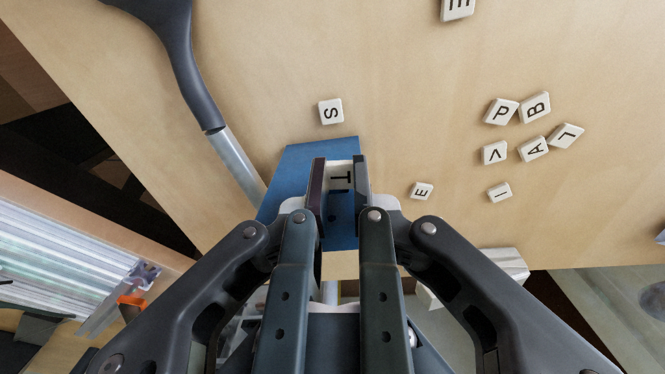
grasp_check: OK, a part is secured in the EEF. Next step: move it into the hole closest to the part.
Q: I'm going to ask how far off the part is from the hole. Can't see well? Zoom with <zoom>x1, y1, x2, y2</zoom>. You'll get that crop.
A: <zoom>290, 140, 390, 240</zoom>
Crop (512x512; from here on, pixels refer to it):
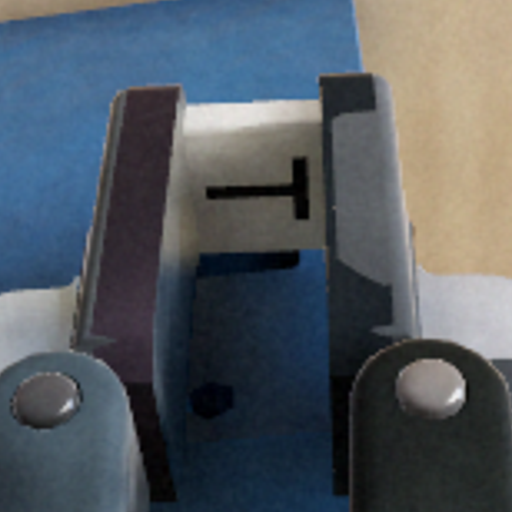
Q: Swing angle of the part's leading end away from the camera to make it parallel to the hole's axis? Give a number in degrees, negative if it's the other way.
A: -6
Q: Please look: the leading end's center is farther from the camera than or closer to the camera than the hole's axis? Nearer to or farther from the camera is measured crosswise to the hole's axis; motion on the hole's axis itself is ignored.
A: closer
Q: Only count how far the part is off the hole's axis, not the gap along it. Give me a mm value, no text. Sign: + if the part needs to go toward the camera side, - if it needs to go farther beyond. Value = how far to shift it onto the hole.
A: -3.8
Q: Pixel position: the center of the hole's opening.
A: [217, 261]
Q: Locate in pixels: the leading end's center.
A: [261, 242]
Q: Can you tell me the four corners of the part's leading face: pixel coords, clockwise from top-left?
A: [183, 233], [341, 227], [342, 252], [181, 258]
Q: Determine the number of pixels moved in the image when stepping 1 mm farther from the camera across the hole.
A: 5.0
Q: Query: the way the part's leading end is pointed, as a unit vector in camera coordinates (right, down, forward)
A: [0.08, 0.73, 0.68]
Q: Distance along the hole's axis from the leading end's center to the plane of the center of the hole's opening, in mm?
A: 4.5 mm
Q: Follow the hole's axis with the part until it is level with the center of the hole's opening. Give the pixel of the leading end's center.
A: [266, 272]
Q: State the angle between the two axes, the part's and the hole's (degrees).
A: 7
